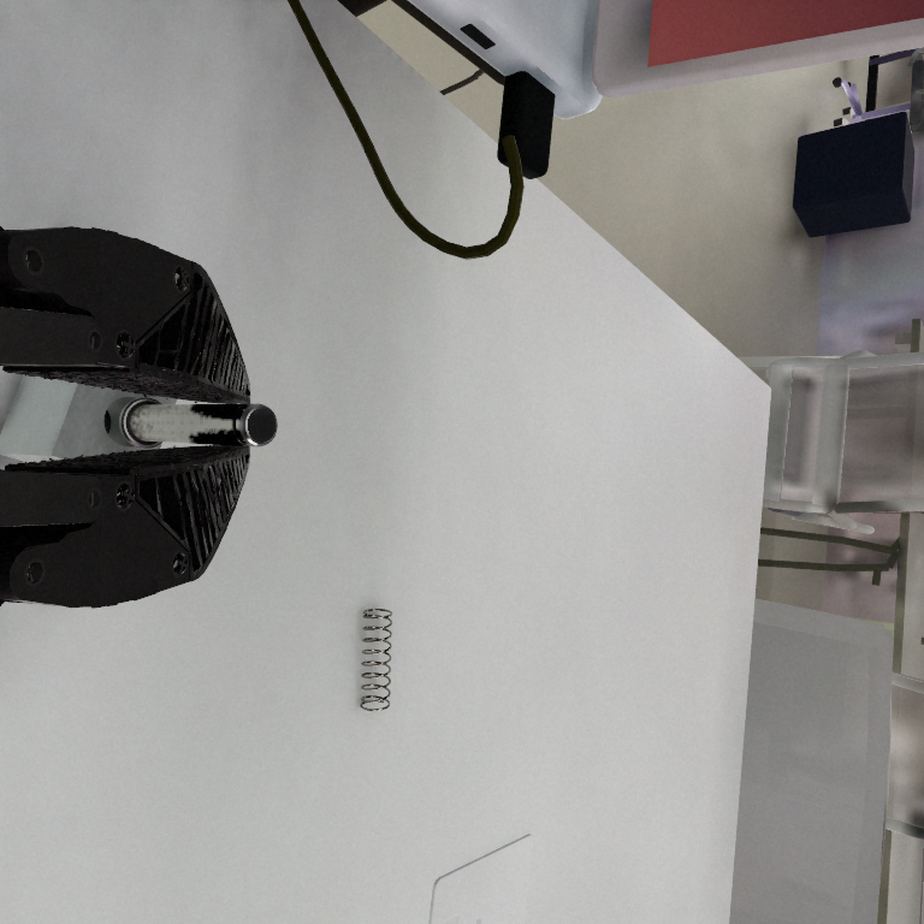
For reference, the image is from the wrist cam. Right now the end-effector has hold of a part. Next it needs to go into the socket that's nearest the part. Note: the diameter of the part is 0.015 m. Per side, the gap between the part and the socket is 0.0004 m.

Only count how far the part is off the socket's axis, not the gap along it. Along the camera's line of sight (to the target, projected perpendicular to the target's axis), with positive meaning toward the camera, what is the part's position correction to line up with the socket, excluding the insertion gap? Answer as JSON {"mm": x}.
{"mm": -3.7}

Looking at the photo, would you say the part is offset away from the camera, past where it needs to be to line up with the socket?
No
